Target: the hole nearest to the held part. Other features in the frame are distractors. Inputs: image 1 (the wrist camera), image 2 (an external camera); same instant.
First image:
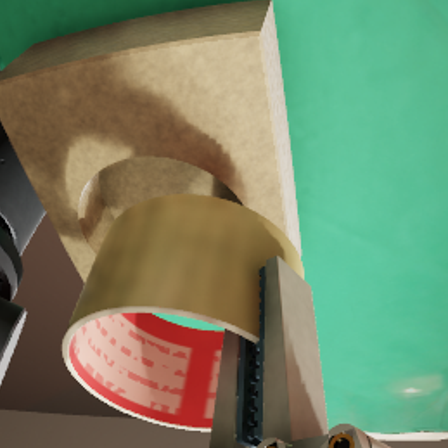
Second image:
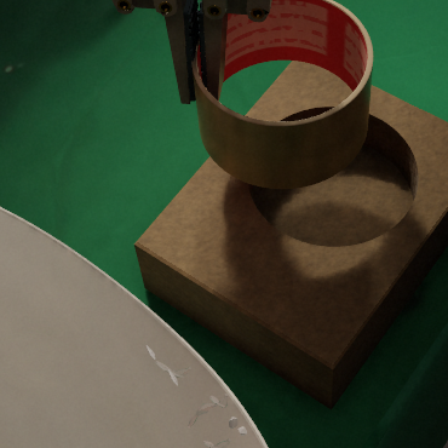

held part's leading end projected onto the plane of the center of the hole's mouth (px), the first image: (214, 221)
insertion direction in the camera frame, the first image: [0.12, -0.77, 0.62]
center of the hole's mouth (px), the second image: (331, 173)
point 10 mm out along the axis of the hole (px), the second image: (332, 162)
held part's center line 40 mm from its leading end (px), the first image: (181, 359)
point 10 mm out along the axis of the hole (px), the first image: (158, 247)

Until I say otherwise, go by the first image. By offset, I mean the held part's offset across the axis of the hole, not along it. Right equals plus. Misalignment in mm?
20 mm
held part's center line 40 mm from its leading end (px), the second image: (281, 67)
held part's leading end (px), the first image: (200, 273)
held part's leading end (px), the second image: (282, 120)
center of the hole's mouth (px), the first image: (163, 232)
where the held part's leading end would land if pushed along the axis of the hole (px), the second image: (283, 157)
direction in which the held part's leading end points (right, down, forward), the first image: [0.11, -0.78, 0.61]

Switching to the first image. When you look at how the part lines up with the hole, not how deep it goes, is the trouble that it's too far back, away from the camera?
No
